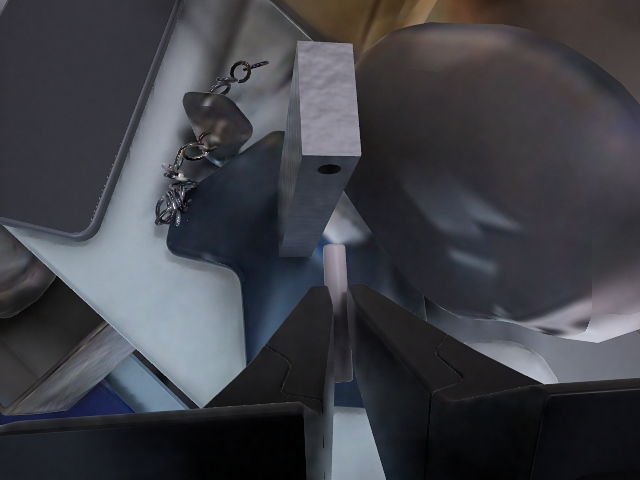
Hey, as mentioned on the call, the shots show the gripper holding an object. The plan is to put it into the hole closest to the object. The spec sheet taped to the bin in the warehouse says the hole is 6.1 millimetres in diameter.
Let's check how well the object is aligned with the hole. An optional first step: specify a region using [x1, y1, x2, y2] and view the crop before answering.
[210, 120, 460, 370]
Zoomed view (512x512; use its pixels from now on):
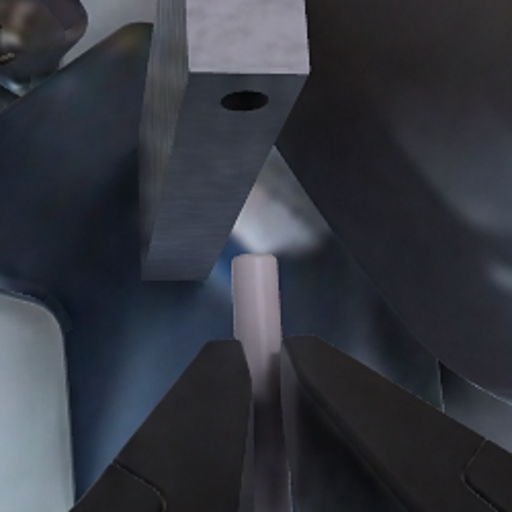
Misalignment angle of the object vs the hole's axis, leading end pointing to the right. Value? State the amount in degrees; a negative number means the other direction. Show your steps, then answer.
Leading end at (253, 256)
30 mm back along its center line: (267, 510)
If it were straight, that would be at (268, 511)
The difference has a component of 0.9 px to the left
At about 8.71 px/mm, that's 0.9 / 8.71 = 0.1 mm
Its back end leans asin(0.1 / 30) = 0° that way
Final answer: 0
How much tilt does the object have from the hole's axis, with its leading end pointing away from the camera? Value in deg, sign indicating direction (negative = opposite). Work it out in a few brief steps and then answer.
If it were straight, the object would be seen about 75° from end-on
It's seen about 79° from end-on
Its back end leans 79 - 75 = 4° further from the camera, so its leading end points nearer to the camera
Final answer: -4
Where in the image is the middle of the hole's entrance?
(244, 101)
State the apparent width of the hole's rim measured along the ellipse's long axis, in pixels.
49 px
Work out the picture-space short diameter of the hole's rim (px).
21 px
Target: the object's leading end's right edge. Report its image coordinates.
(276, 255)
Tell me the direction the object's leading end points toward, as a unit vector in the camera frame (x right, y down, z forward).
[-0.05, -0.98, 0.20]
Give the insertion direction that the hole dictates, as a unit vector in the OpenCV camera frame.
[-0.05, -0.96, 0.27]
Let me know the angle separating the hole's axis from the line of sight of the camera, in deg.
66°
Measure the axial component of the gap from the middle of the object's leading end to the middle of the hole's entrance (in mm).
19.9 mm
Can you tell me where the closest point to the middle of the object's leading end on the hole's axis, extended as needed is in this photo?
(253, 253)
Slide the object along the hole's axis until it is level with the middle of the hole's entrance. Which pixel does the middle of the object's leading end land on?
(244, 106)
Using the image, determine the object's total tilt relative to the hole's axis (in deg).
4°
